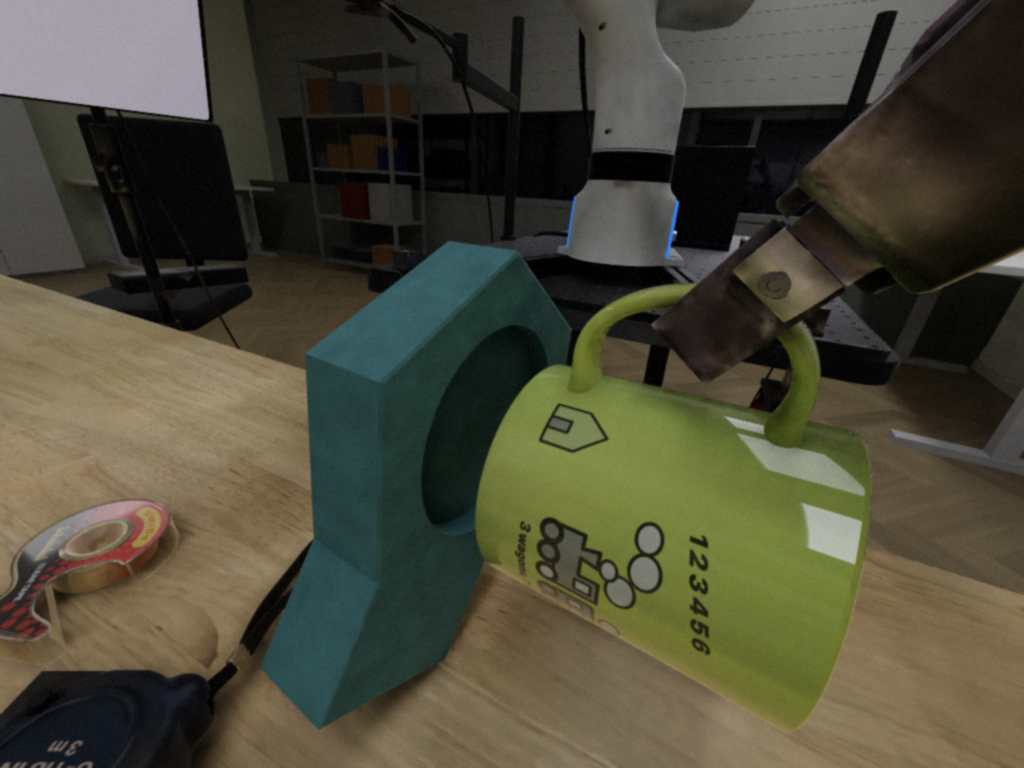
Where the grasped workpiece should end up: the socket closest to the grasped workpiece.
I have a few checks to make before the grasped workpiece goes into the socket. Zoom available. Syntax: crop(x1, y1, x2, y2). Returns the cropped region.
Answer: crop(200, 158, 810, 768)
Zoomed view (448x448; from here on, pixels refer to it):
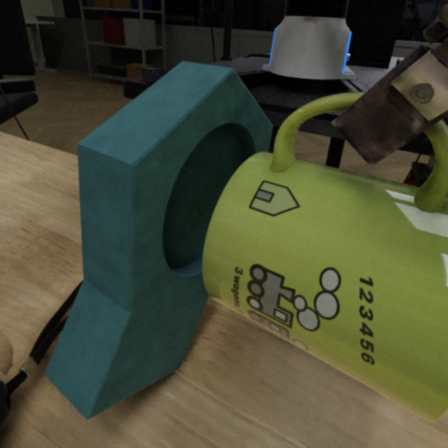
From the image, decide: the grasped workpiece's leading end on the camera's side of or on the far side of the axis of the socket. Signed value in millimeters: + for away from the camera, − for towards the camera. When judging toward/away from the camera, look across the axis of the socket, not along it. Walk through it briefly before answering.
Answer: Leading end at (247, 224), socket at (218, 200)
Gap along the axis ≈ 17.8 mm
Pushed straight in, it lands at (220, 213)
Its miss has a component of 7.0 px away from the camera
Scale that way ≈ 0.79 px/mm
Offset = 7.0 / 0.79 = 8.9 mm
So: 8.9
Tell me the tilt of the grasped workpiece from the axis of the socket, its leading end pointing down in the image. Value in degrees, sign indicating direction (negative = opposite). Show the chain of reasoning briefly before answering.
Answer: Leading end at (247, 224)
50 mm back along its center line: (337, 259)
If it were straight, that would be at (337, 262)
The difference has a component of 2.7 px up in the image
At about 2.11 px/mm, that's 2.7 / 2.11 = 1.3 mm
Its back end leans asin(1.3 / 50) = 1° that way, so its leading end points down in the image
So: 1
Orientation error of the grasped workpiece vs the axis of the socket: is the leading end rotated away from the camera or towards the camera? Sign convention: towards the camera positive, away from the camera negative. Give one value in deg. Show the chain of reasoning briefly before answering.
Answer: If it were straight, the grasped workpiece would be seen about 69° from end-on
It's seen about 67° from end-on
Its back end leans 69 - 67 = 2° towards the camera, so its leading end points away from the camera
So: -2
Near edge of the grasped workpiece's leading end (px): (211, 212)
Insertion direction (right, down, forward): [-0.84, -0.27, 0.47]
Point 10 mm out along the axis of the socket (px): (233, 206)
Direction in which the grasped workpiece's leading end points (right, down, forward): [-0.84, -0.24, 0.49]
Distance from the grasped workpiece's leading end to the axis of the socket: 10.9 mm
